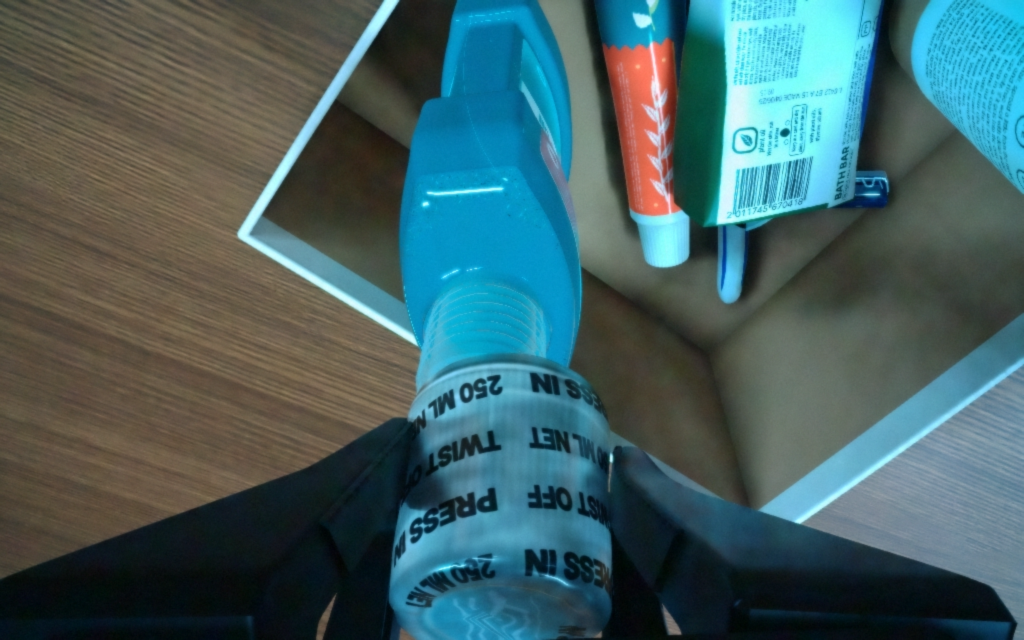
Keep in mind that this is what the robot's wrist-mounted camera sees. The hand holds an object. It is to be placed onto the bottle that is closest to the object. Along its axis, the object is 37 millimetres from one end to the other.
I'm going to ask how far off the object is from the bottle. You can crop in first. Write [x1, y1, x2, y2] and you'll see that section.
[290, 100, 830, 640]
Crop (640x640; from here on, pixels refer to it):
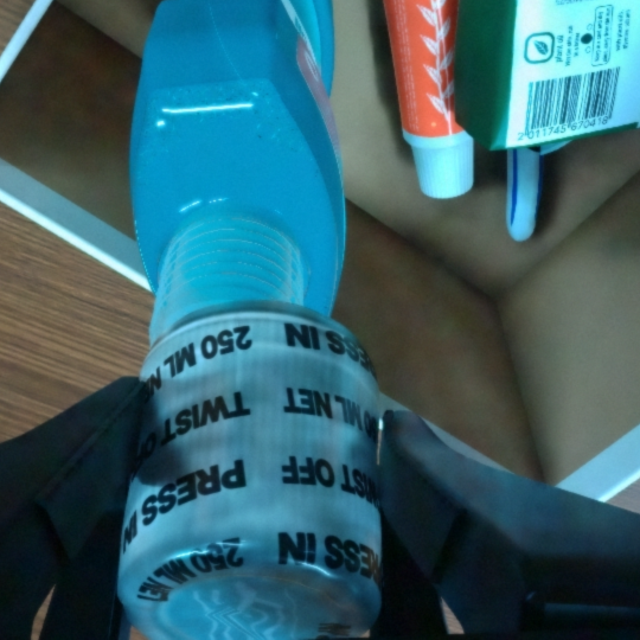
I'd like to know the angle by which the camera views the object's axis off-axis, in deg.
53
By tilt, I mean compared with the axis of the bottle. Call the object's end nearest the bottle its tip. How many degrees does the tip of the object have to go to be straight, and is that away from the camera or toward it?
13°, away from the camera
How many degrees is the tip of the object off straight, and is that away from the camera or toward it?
13°, toward the camera
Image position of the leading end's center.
(259, 366)
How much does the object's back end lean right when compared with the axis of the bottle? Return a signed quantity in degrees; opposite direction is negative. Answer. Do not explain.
1
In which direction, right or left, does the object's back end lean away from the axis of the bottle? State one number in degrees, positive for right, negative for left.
1
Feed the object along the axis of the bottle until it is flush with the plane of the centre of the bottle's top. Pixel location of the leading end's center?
(262, 309)
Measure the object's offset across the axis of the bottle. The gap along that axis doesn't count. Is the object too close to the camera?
Yes.
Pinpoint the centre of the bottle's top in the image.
(224, 360)
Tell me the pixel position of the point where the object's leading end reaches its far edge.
(252, 428)
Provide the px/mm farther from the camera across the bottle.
4.9
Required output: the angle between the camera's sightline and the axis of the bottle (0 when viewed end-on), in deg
40
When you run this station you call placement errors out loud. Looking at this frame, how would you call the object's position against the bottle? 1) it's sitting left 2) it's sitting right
2
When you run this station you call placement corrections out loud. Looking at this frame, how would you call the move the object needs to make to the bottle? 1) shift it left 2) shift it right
1
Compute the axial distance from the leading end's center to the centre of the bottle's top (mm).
13.6
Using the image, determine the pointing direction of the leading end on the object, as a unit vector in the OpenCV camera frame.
[0.03, -0.74, 0.67]
